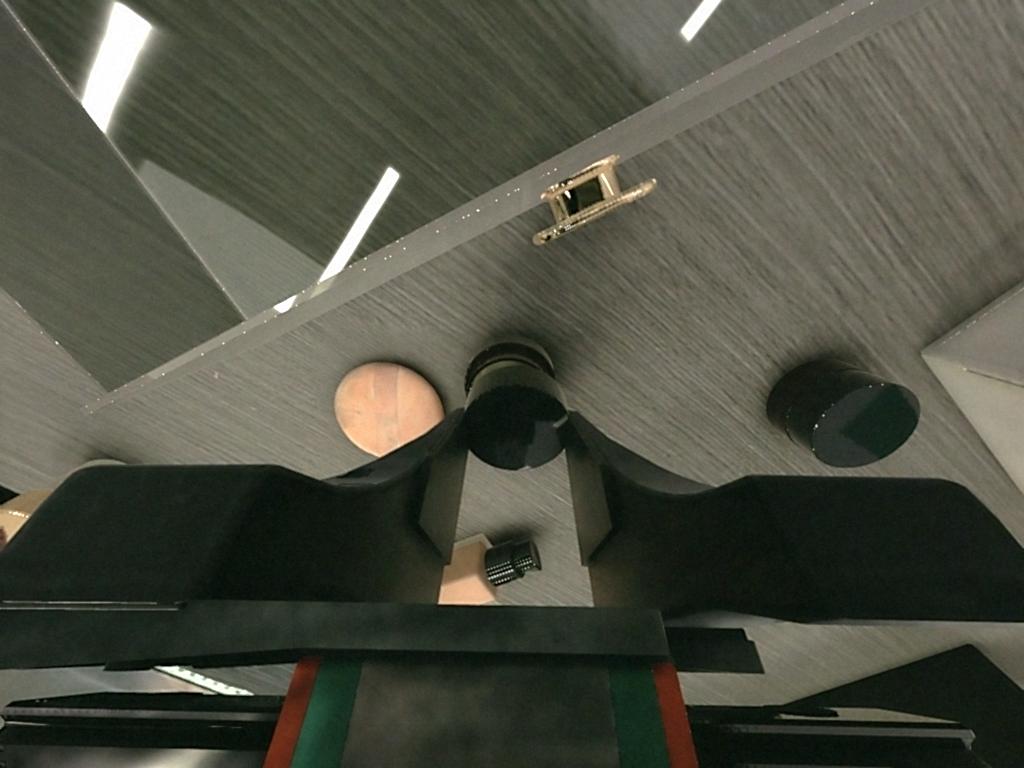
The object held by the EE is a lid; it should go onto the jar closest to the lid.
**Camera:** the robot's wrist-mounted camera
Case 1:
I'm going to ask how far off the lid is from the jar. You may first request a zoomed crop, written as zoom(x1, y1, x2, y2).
zoom(400, 290, 600, 490)
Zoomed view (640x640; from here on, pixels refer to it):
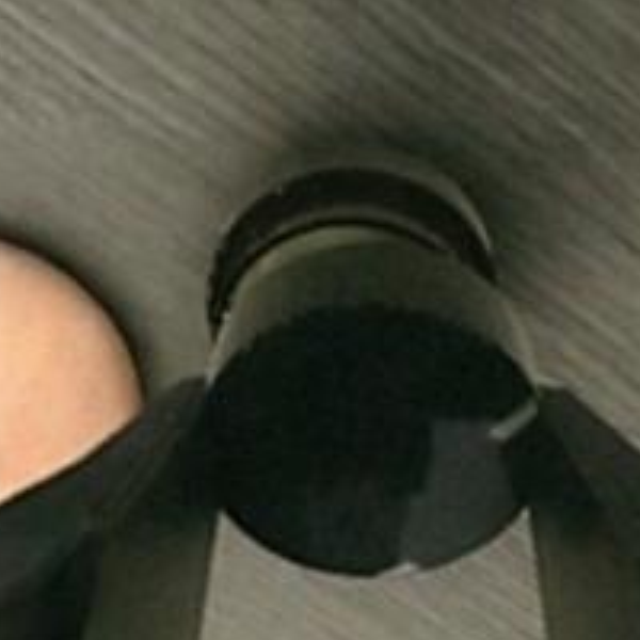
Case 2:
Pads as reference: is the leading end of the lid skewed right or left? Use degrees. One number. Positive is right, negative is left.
0
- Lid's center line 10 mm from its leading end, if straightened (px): x=370, y=418
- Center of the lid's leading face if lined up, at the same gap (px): x=349, y=363
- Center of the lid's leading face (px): x=372, y=382
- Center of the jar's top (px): x=350, y=349
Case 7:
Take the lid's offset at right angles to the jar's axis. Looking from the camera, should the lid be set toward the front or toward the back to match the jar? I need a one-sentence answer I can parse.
It should be set toward the front.
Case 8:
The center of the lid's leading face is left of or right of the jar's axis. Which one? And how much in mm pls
3.4 mm right
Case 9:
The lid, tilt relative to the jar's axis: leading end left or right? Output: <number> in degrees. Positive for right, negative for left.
-1
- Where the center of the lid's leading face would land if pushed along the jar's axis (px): x=372, y=367
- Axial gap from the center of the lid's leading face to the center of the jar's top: 4.6 mm
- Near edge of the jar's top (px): x=356, y=216
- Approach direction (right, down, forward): [0.03, -0.40, 0.92]
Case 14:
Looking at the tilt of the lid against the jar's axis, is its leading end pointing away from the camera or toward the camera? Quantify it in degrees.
7° toward
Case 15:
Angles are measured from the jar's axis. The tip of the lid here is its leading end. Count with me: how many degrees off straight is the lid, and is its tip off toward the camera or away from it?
7 degrees, toward the camera.
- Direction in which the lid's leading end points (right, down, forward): [0.02, -0.52, 0.86]
